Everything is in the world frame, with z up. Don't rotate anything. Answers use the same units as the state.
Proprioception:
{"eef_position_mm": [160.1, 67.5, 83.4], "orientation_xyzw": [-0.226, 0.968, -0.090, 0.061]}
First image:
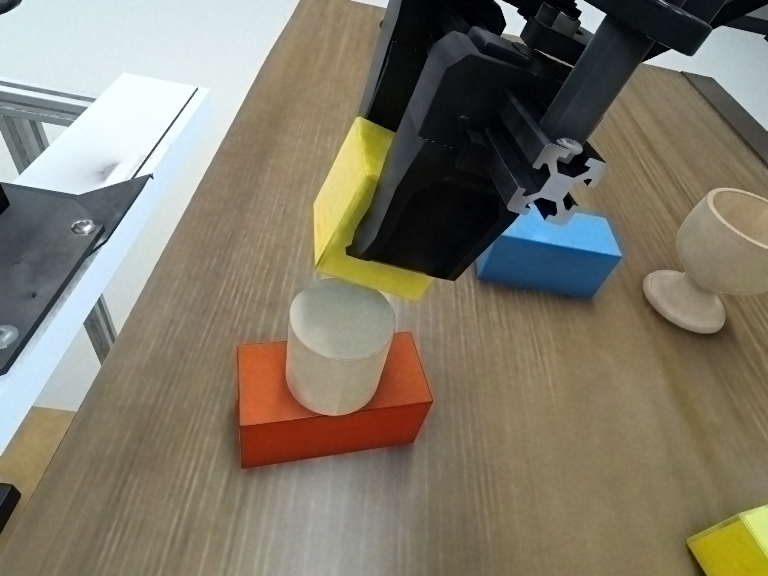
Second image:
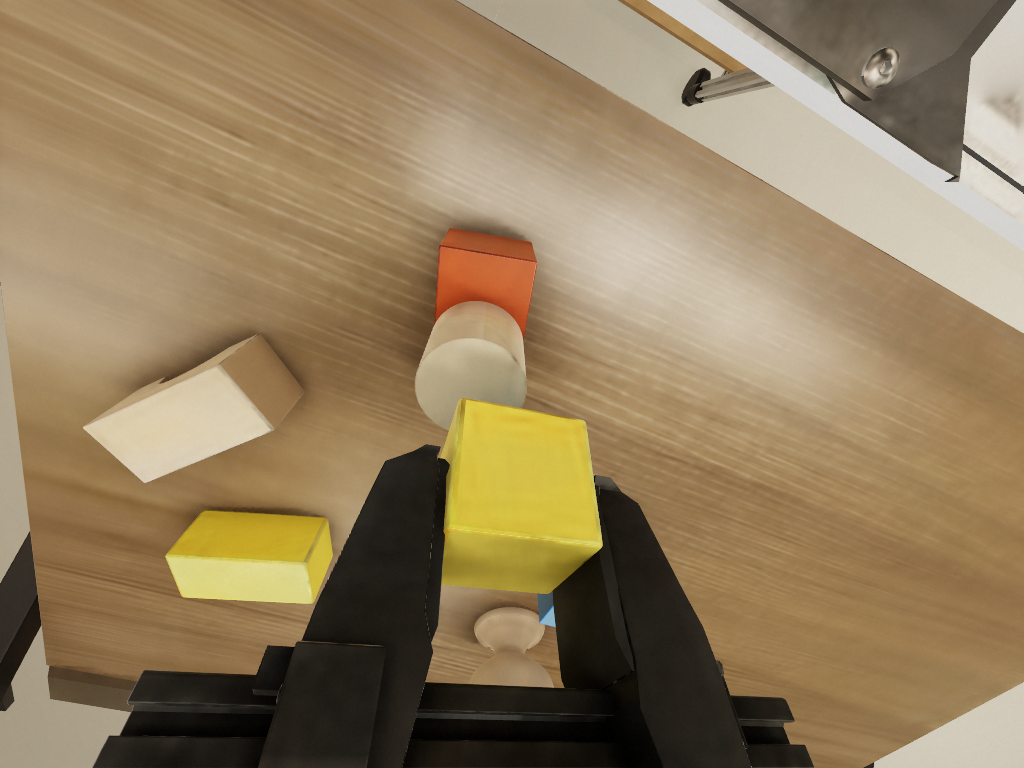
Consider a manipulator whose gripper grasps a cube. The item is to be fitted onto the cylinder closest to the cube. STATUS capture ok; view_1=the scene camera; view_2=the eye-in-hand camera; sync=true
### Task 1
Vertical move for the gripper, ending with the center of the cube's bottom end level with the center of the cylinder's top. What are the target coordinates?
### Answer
[160.1, 67.5, 69.1]
